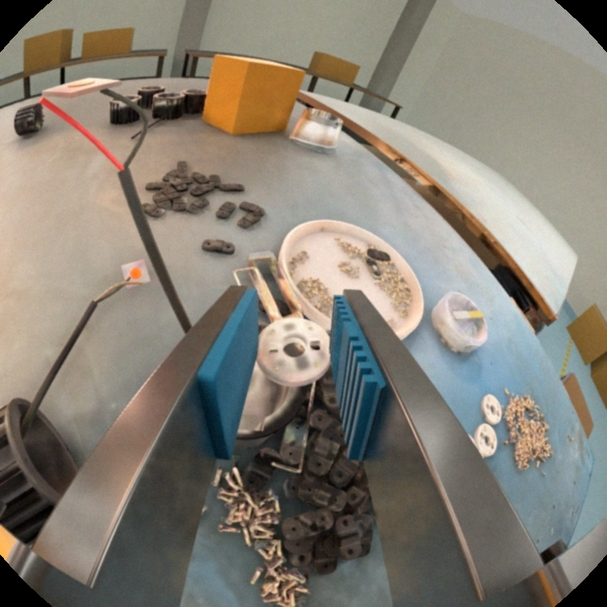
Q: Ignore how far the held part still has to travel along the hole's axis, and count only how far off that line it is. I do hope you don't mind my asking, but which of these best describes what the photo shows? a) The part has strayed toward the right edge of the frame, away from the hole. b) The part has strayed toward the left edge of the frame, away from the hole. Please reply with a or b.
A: a
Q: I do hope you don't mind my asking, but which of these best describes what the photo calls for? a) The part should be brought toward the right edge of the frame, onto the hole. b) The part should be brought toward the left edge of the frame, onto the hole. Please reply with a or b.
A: b
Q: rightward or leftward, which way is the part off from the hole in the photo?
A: rightward
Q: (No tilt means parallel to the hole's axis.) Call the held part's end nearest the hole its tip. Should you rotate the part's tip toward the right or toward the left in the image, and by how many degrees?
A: Toward the left, 16°
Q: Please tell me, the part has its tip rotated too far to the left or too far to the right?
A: Too far to the right.
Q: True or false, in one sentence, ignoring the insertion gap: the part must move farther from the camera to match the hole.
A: False, it must not move farther from the camera.
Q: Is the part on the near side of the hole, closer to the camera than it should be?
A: No
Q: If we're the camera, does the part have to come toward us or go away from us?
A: toward us
